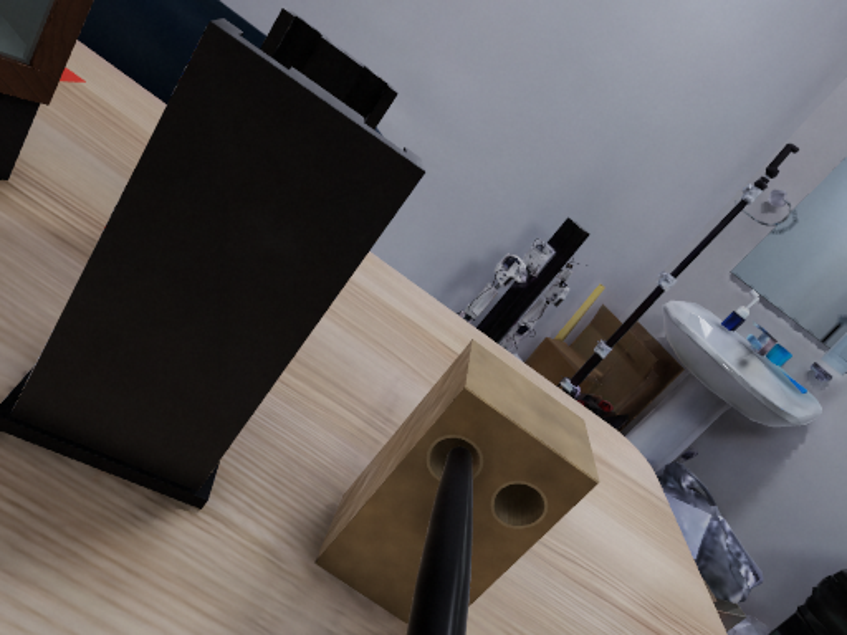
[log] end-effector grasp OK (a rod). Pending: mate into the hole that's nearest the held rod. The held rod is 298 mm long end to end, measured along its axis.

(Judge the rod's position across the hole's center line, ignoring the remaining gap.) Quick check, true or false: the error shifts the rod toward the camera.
True

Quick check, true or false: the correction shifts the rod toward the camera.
False

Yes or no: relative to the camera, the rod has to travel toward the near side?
No

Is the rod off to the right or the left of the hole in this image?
The right

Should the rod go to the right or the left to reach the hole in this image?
The left

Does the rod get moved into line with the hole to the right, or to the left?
left
